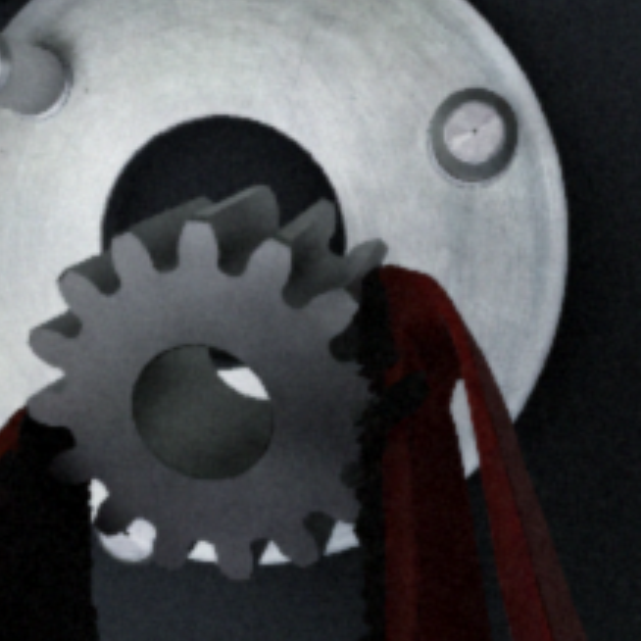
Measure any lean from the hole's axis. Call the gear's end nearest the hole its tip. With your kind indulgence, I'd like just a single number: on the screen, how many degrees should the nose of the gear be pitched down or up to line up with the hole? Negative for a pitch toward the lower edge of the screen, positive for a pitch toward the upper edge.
-8°
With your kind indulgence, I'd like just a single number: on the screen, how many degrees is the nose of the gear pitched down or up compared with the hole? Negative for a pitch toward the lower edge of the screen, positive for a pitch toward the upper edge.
+8°
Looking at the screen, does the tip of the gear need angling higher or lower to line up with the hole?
Lower
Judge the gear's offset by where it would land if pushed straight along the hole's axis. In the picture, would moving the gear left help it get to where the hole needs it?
Yes
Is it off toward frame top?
No
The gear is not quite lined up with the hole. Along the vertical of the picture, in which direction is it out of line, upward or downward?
Downward
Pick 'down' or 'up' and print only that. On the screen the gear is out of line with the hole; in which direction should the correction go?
up
